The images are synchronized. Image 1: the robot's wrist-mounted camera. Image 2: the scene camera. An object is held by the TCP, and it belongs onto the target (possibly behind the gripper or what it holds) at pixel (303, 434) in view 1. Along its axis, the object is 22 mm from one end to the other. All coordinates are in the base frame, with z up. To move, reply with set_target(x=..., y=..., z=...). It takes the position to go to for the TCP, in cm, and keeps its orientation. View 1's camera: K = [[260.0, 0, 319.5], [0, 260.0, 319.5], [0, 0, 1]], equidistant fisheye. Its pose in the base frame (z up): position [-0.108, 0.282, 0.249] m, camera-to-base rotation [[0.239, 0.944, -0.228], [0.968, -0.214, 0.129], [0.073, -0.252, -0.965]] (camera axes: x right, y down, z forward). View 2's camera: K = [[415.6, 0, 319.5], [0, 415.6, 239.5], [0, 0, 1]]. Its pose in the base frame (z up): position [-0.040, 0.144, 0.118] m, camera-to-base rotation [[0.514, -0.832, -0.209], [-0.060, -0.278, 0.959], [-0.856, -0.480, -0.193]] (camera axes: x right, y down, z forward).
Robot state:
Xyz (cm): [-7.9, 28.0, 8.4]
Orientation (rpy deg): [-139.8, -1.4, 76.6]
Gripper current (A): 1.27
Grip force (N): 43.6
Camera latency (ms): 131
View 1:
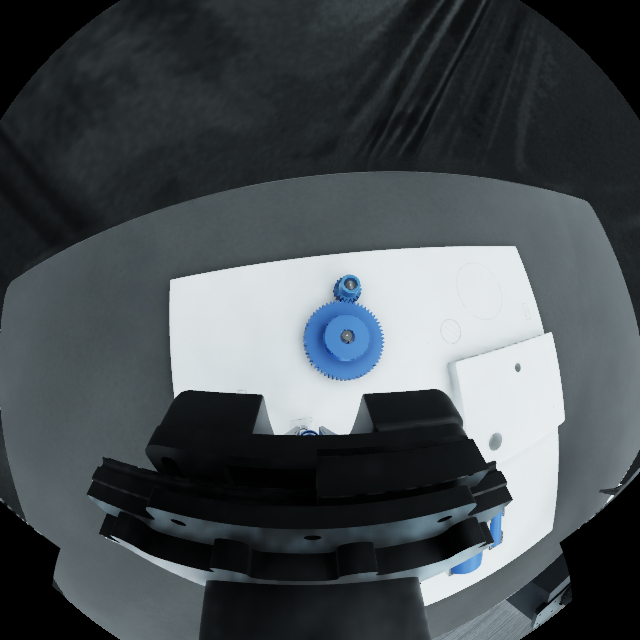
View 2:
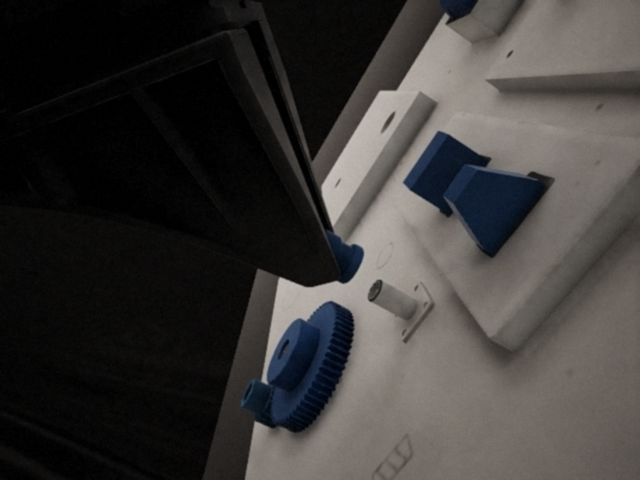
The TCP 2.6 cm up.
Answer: set_target(x=-7.9, y=28.0, z=11.0)

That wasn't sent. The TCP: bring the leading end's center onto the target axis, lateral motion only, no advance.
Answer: set_target(x=-8.2, y=27.7, z=8.4)

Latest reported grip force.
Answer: 43.6 N
